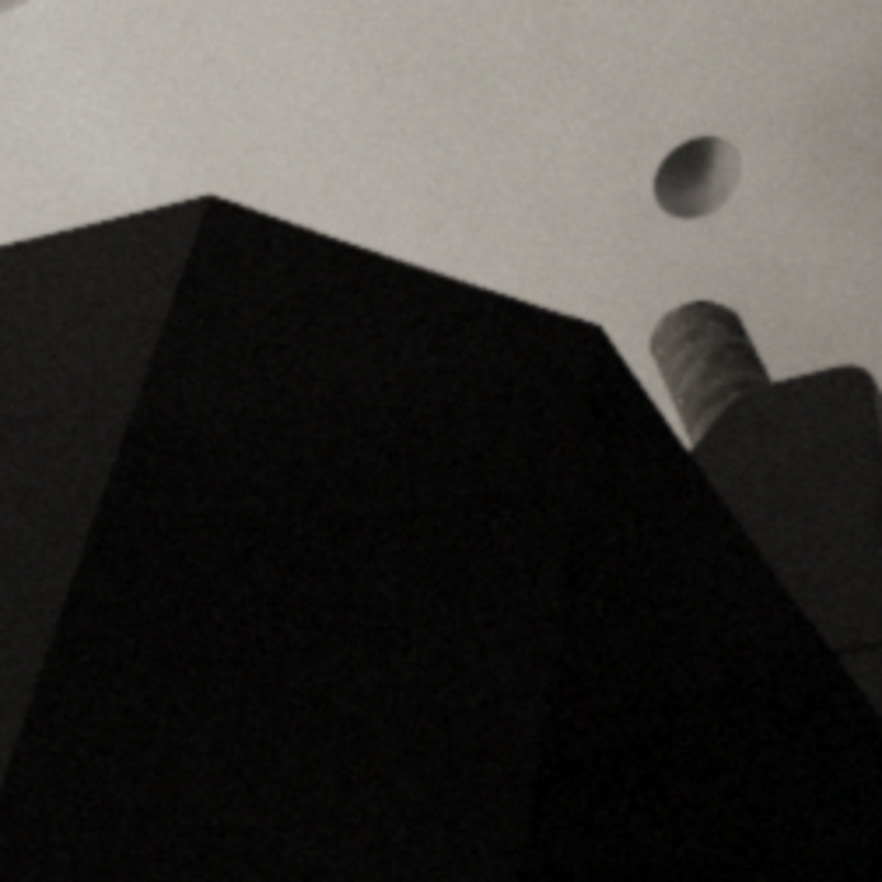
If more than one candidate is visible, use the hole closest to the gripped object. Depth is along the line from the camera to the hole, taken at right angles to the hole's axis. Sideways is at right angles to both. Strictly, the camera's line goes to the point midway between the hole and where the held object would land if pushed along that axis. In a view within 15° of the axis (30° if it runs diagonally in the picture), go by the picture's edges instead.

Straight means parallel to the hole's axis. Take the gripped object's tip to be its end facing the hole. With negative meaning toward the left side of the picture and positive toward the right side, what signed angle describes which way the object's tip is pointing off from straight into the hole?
+6°
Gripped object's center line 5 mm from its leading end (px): (712, 371)
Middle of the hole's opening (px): (699, 178)
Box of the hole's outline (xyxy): [656, 137, 742, 218]

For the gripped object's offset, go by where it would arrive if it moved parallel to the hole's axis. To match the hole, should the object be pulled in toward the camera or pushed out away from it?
Pushed out

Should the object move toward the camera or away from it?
away

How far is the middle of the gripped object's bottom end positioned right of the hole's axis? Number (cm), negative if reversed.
-0.84

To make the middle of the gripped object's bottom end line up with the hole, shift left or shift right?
Right
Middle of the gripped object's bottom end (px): (695, 335)
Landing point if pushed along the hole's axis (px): (596, 186)

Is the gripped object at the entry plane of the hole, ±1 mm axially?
No
